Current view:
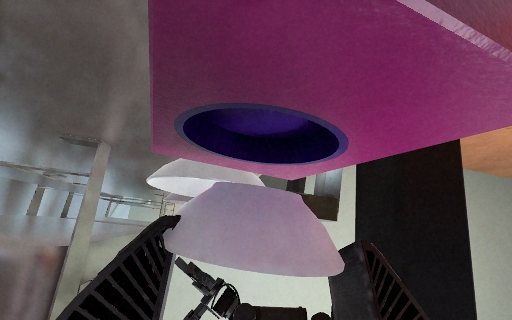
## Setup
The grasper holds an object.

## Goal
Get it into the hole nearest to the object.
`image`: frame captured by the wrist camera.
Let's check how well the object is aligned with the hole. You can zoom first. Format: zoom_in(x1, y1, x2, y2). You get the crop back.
zoom_in(90, 20, 390, 320)
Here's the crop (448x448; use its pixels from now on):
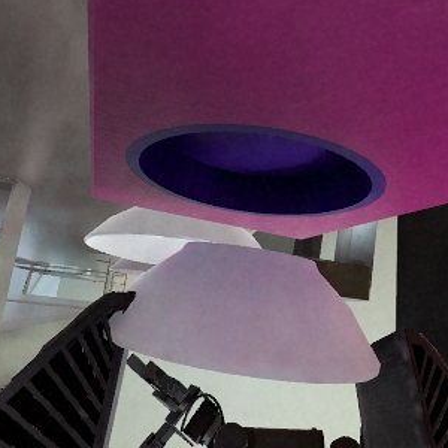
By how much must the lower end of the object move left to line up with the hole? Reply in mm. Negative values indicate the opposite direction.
+1.3
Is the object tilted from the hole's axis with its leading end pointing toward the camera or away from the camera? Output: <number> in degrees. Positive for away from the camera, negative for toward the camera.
-3
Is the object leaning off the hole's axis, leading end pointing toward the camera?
yes
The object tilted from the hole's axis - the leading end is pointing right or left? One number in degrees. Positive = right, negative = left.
+2
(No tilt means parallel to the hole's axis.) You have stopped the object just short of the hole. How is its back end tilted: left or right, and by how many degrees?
Left, 2°
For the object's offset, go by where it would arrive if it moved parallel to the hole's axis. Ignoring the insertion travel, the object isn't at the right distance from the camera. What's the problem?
It's too far from the camera.
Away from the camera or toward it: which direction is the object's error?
Away from the camera.
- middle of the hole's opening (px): x=253, y=184
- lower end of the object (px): x=250, y=254
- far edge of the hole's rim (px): x=250, y=212
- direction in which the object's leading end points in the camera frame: [0.15, -0.97, 0.21]
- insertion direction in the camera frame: [0.12, -0.96, 0.26]
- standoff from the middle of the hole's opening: 19.2 mm
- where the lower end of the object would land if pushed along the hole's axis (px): x=257, y=188
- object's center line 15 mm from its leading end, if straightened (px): x=243, y=310
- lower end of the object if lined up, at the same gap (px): x=245, y=252
